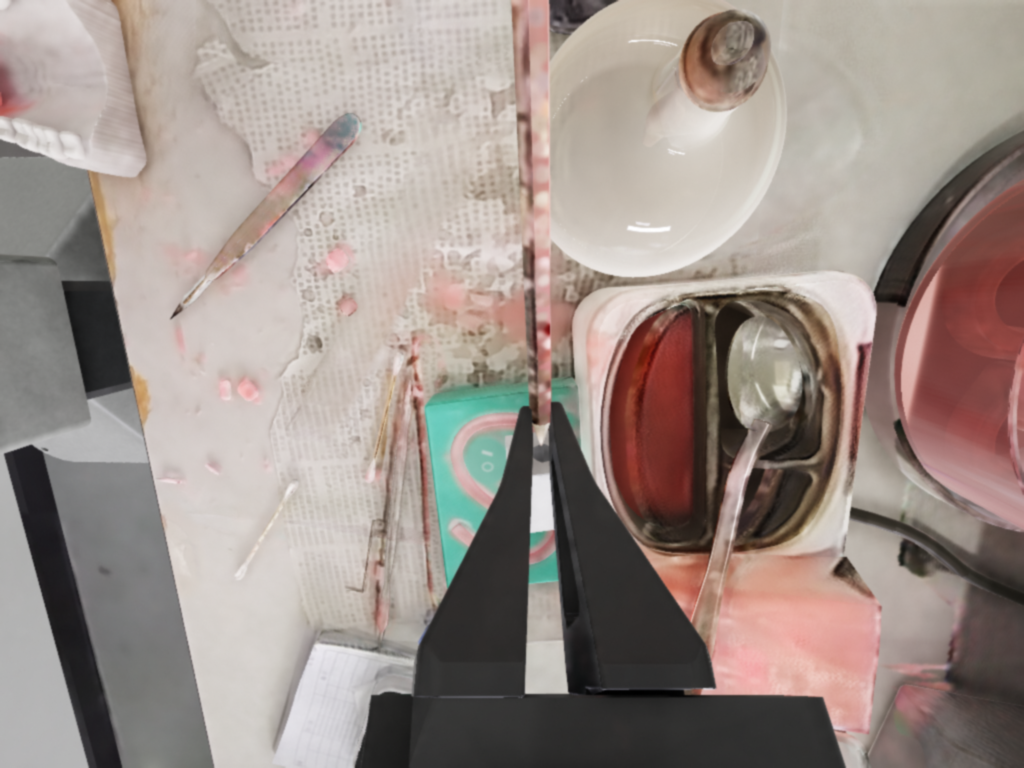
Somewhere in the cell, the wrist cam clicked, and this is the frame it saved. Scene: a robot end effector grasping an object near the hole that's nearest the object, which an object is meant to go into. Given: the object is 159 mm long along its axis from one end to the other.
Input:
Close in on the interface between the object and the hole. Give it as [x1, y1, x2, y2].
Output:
[420, 350, 620, 550]
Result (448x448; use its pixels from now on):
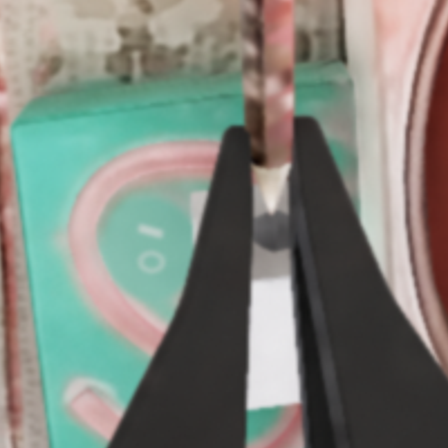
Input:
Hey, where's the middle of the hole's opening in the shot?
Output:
(275,230)
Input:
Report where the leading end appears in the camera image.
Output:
(272,212)
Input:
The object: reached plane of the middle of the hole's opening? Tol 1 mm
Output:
no
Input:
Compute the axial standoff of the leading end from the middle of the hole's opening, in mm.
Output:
17 mm
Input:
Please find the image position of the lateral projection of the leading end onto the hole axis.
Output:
(276,161)
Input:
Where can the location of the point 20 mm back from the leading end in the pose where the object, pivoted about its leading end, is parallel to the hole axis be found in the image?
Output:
(273,116)
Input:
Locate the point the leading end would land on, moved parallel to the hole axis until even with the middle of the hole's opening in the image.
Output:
(271,281)
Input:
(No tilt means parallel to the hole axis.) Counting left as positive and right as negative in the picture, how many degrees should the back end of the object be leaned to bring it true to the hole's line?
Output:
-2°
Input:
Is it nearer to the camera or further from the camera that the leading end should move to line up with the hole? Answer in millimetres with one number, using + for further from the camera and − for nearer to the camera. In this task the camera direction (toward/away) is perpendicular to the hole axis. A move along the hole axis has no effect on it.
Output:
10
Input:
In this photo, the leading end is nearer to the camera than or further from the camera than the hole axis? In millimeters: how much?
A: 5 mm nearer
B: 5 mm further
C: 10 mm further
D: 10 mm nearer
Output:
D
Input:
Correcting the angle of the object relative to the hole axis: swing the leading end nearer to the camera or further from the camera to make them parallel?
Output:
further
